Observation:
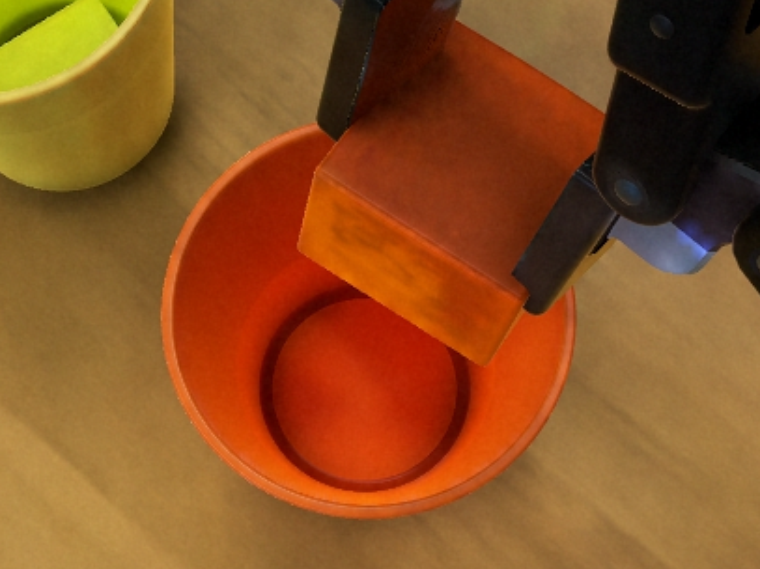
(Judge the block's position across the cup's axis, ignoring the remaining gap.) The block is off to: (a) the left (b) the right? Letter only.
b

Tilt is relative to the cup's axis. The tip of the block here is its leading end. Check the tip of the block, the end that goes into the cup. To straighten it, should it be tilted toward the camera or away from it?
Away from it

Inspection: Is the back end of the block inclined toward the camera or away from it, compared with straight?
The back end is inclined 11° away from the camera.

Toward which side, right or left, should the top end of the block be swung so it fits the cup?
left

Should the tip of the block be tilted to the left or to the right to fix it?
The tip should be tilted to the right.

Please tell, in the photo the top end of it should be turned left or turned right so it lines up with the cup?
left

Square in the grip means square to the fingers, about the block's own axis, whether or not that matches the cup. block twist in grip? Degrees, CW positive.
-10°

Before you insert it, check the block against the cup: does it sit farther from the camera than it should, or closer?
Farther
